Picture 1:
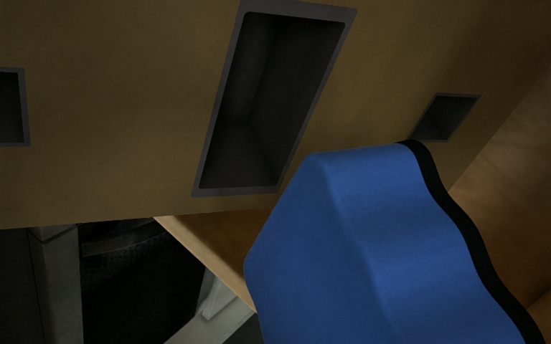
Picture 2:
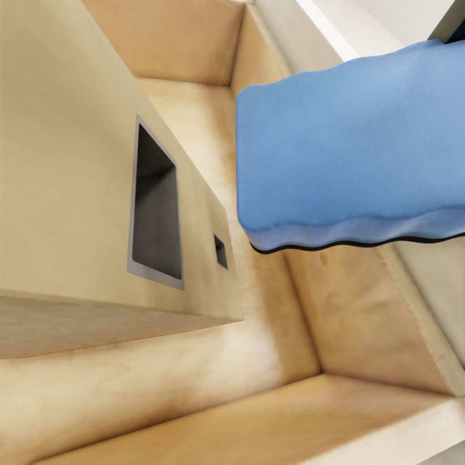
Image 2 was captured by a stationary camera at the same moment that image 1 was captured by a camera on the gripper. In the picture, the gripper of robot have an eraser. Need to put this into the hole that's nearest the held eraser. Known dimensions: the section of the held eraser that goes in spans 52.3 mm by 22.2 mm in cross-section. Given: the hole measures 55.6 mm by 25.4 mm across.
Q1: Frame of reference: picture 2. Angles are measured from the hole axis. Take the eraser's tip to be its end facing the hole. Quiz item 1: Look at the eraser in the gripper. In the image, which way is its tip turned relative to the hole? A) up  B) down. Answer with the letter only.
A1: A

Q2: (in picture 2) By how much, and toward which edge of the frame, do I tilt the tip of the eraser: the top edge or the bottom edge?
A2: 9.7° toward the bottom edge

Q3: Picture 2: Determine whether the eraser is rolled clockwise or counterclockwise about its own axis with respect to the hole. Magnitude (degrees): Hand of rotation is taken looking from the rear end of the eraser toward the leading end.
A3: counterclockwise, 3.9°

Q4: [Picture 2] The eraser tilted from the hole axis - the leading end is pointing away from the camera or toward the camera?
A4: away
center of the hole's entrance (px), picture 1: x=264, y=115
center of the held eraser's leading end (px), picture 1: x=312, y=206
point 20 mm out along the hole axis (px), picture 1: x=291, y=169
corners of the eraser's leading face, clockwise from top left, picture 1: x=307, y=143, x=410, y=133, x=316, y=244, x=239, y=260
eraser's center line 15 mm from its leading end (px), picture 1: x=339, y=269
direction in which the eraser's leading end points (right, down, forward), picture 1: [-0.33, -0.82, 0.47]
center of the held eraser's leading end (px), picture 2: x=241, y=172
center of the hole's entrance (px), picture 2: x=160, y=199
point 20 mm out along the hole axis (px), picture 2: x=210, y=182
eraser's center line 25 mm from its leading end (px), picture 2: x=320, y=160
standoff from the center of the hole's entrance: 31.3 mm
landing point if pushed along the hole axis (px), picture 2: x=161, y=200
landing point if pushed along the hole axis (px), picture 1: x=265, y=115
